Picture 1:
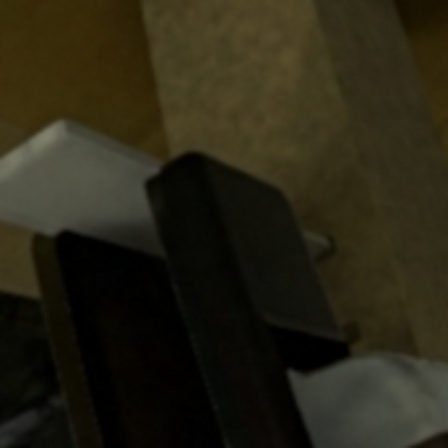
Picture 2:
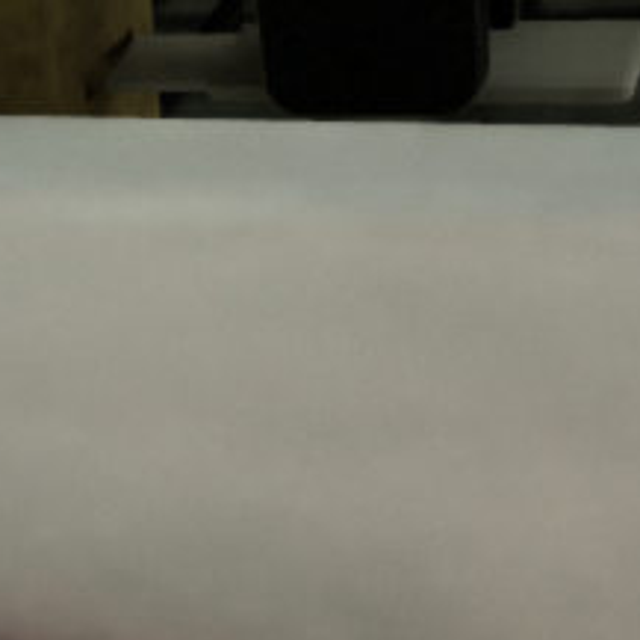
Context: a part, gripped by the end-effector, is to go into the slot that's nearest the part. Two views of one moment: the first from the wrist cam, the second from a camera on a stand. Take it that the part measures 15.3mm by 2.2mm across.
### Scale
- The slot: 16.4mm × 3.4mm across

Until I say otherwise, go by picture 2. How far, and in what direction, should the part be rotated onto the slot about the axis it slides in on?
6.6 degrees clockwise
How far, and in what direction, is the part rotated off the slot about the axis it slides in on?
6.6 degrees counterclockwise
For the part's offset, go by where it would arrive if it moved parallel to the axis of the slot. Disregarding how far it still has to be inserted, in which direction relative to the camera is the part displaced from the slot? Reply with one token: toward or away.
toward
